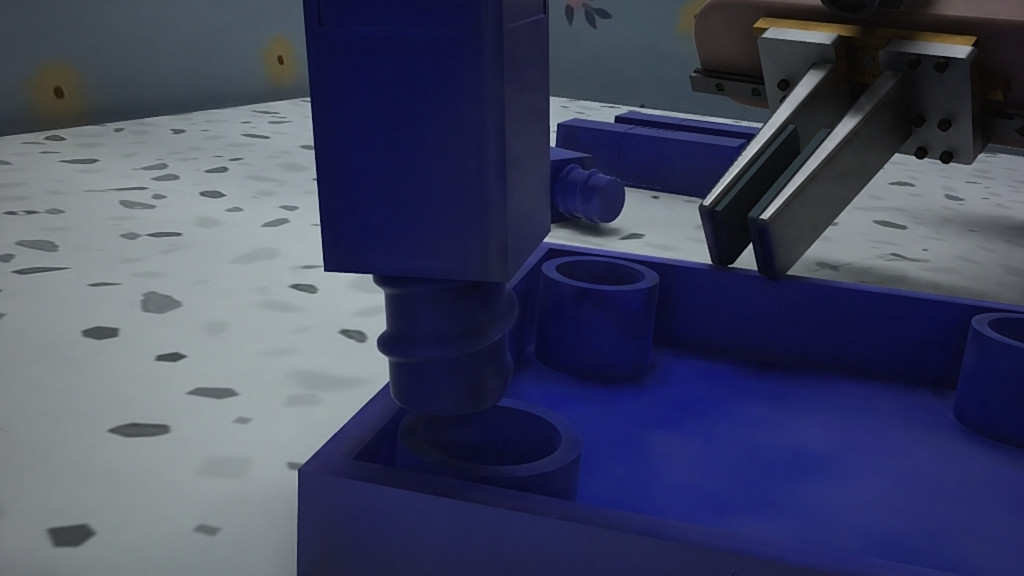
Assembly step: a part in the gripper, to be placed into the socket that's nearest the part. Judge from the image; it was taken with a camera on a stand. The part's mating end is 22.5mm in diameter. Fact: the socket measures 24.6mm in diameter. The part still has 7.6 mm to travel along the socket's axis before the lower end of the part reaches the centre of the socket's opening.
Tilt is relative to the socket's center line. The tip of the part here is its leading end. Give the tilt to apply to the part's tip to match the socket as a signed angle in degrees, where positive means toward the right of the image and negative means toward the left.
-5°
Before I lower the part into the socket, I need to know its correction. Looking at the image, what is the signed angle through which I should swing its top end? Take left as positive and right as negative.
-5°
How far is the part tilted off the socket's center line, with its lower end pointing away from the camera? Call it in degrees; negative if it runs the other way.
1
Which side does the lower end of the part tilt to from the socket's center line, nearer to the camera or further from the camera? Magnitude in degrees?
further, 1 degree
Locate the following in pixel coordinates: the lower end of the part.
x=450, y=391
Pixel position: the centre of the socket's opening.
x=491, y=433
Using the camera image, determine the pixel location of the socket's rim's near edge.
x=490, y=466
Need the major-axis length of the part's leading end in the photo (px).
119 px
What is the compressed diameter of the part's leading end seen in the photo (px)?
48 px
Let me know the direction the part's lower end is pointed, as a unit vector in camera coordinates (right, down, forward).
[0.02, 0.95, 0.31]
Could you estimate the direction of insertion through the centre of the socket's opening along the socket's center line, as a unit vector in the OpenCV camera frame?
[-0.07, 0.95, 0.29]
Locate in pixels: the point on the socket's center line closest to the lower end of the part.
x=493, y=393
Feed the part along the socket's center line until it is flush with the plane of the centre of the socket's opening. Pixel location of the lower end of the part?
x=447, y=431
